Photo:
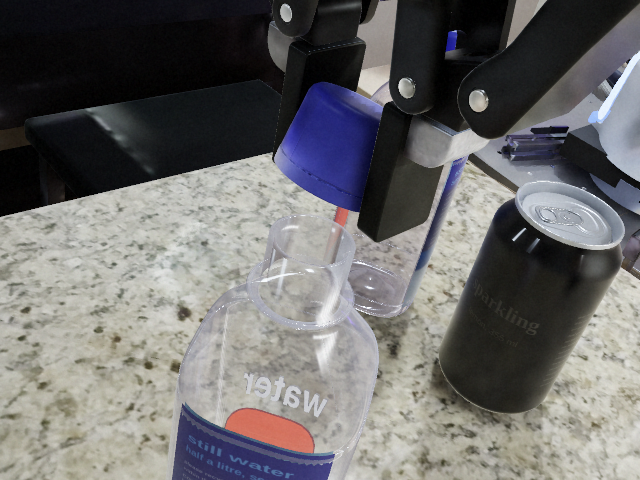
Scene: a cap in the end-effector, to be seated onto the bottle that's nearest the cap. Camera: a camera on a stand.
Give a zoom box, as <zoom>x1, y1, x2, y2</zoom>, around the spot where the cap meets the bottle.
<zoom>210, 100, 450, 340</zoom>
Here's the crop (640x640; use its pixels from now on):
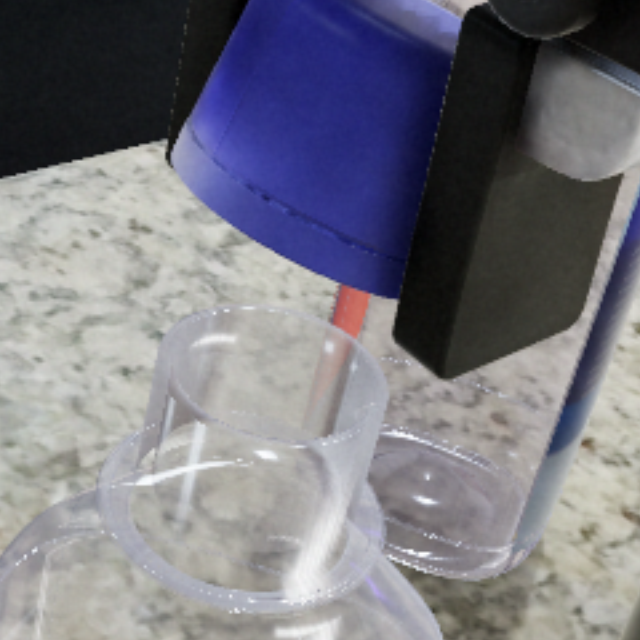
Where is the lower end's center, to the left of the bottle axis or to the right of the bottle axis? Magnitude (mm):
left, 0.3 mm
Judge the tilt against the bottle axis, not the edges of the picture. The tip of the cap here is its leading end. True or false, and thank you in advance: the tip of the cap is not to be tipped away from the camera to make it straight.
False
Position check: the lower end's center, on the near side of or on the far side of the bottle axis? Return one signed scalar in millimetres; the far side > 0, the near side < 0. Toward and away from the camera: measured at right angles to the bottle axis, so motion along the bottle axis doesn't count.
-0.5
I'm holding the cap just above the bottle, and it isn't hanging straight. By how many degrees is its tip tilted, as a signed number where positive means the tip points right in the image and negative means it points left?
-14°
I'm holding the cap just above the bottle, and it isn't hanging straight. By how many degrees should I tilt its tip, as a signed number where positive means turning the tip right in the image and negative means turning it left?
14°
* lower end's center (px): (307, 221)
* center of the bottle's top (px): (273, 373)
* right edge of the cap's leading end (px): (441, 289)
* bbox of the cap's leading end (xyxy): [170, 144, 441, 303]
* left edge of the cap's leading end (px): (170, 152)
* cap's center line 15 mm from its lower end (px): (375, 90)
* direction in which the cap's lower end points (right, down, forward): [-0.45, 0.83, 0.34]
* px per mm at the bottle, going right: 9.3
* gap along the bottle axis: 19.8 mm
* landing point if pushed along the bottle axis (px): (270, 375)
